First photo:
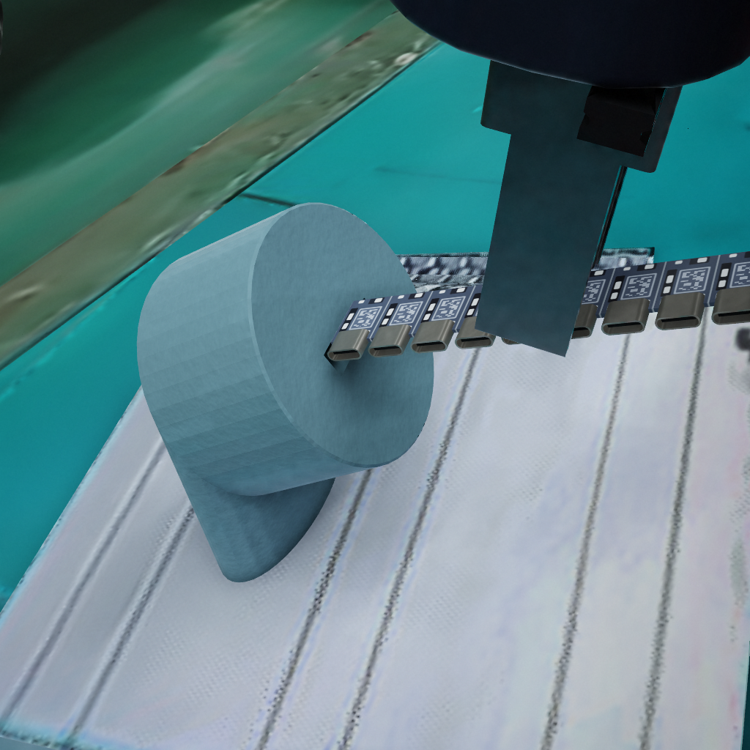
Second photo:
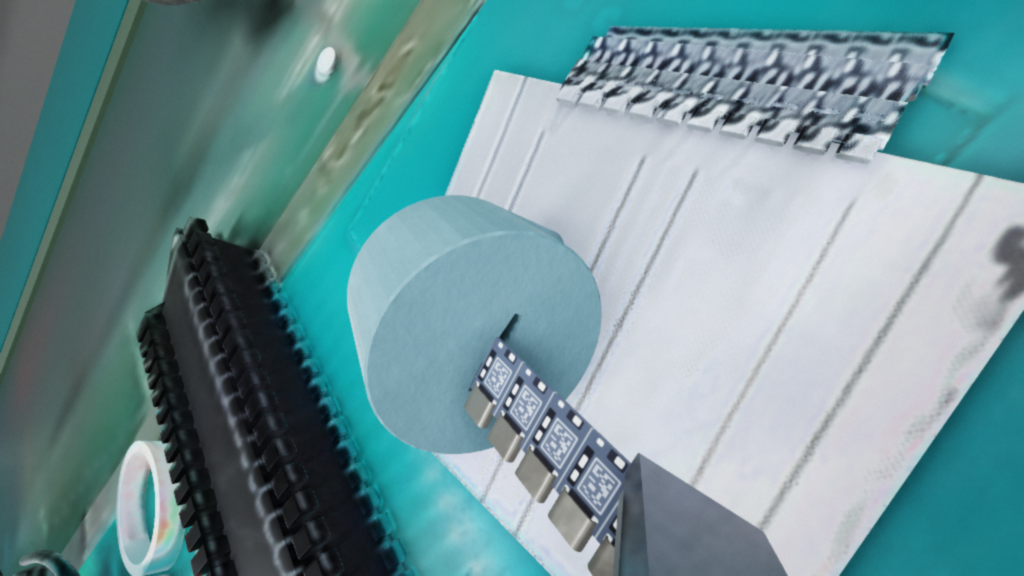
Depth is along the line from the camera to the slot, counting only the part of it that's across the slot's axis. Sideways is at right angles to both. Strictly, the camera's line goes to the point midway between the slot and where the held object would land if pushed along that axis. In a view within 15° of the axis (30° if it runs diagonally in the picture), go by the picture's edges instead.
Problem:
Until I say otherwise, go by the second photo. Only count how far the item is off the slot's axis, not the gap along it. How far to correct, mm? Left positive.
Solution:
-6 mm

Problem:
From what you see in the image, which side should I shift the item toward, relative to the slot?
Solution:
The right

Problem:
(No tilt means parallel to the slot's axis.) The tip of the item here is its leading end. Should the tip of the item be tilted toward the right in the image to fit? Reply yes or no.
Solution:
yes

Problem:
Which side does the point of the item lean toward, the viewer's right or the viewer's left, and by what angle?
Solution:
The viewer's left, 7.0°

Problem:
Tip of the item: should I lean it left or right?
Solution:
Right.

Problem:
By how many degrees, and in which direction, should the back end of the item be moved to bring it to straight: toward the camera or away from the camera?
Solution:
10.1°, toward the camera

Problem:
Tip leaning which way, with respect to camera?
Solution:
Toward the camera.

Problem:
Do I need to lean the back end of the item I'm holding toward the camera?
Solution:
Yes.
